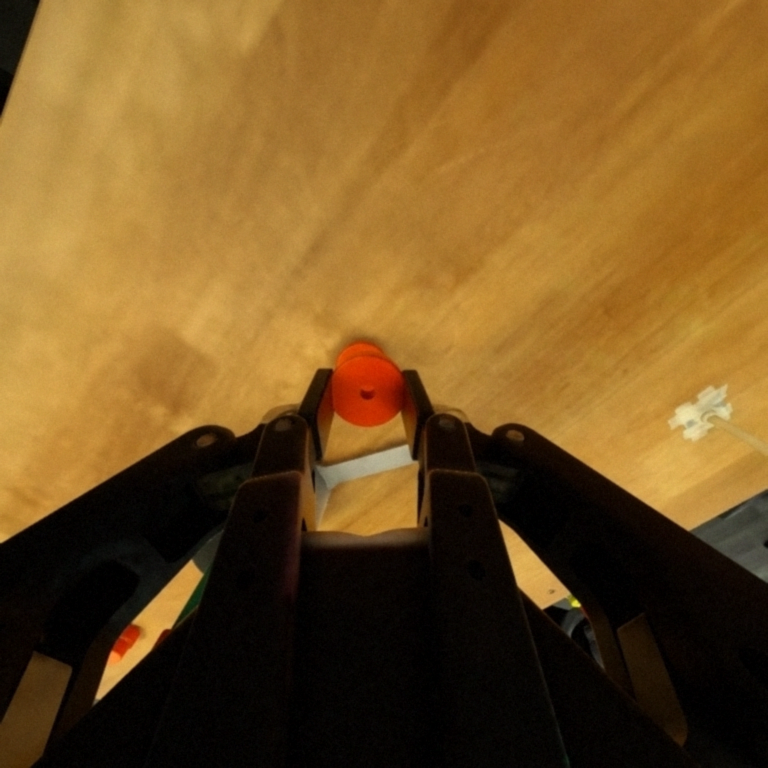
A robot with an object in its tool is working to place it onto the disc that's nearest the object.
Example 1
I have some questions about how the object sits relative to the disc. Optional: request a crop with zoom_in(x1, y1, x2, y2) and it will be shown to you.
zoom_in(310, 290, 460, 440)
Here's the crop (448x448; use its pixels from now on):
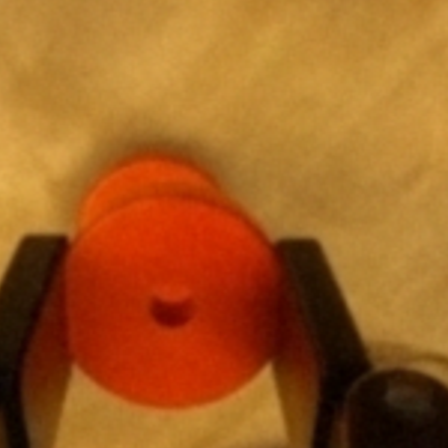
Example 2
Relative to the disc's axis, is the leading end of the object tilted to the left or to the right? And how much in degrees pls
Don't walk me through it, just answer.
left, 0.5°
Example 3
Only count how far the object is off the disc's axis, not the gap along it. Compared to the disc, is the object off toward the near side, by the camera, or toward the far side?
Toward the near side, 5.7 mm.
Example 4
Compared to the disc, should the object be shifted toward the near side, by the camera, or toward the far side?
Toward the far side, 5.7 mm.
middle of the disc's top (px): [157, 239]
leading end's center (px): [173, 285]
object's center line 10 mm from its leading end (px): [172, 309]
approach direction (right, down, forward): [-0.05, -0.36, 0.93]
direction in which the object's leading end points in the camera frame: [-0.06, -0.36, 0.93]
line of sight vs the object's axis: 21.7°
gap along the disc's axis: 42.1 mm
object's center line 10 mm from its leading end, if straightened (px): [172, 309]
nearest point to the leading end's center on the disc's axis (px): [148, 314]
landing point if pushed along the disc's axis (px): [176, 216]
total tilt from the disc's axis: 0.5°
